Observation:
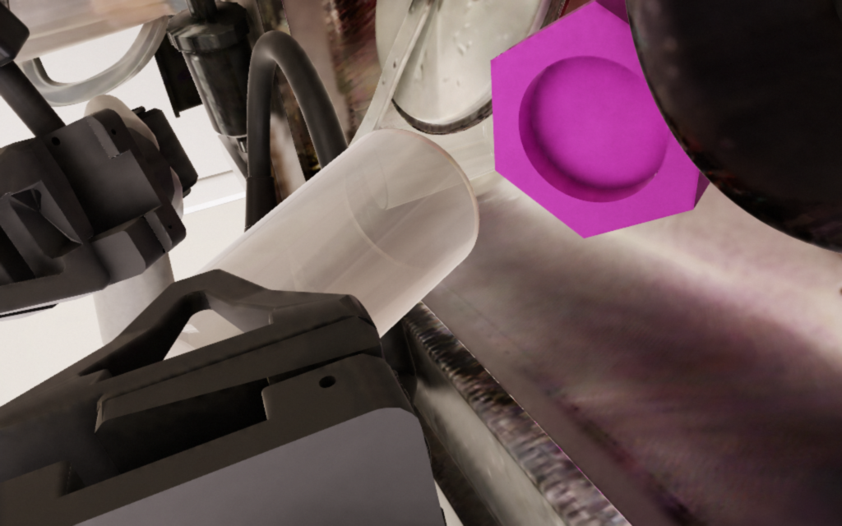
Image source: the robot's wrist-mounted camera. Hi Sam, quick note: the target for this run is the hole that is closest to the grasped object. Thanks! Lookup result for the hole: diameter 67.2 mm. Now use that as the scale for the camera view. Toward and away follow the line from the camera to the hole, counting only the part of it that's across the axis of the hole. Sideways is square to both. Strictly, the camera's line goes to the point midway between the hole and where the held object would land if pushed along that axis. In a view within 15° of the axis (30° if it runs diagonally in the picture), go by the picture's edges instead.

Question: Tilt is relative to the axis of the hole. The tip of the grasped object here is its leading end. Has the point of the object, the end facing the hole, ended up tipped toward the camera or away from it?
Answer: Away from it
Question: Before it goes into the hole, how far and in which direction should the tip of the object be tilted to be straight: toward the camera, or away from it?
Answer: 5° toward the camera
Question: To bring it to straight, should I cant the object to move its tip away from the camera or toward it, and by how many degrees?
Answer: Tip toward the camera, 5°
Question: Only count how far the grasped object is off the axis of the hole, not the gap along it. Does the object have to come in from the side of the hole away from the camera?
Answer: Yes
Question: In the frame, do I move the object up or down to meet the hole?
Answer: down
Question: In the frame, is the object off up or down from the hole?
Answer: up
